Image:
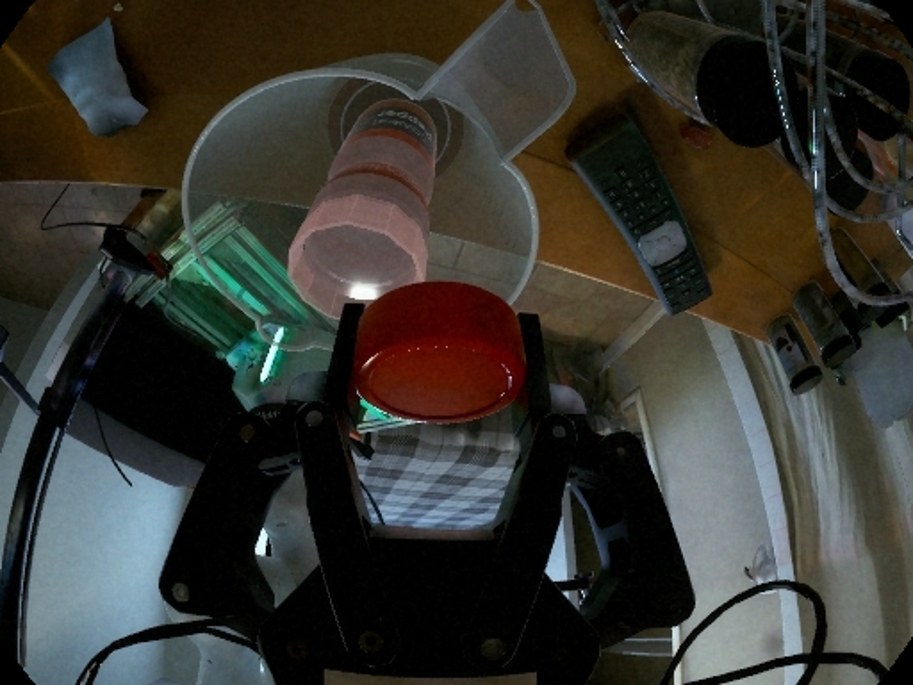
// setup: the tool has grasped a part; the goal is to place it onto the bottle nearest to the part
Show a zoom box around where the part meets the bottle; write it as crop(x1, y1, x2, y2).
crop(250, 90, 680, 520)
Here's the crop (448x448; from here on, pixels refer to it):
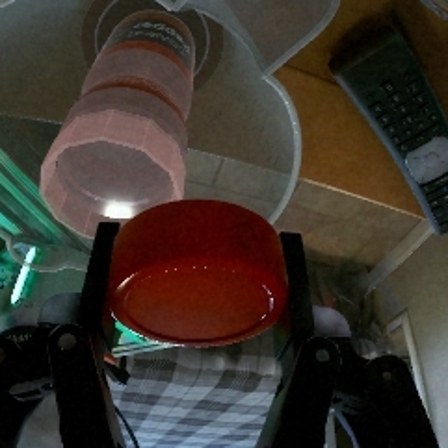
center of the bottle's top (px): x=108, y=197
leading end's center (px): x=197, y=258
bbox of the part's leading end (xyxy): [112, 197, 281, 302]
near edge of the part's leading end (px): x=215, y=197
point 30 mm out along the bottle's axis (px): x=89, y=272
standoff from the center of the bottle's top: 14.2 mm
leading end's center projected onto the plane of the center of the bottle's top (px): x=198, y=226

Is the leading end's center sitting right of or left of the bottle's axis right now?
right

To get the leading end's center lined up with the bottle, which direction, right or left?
left

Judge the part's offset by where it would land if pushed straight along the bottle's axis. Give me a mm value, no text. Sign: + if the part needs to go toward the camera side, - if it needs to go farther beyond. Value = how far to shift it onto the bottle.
7.8

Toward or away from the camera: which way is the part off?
Away from the camera

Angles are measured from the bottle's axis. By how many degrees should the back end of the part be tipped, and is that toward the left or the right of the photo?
2°, toward the left.
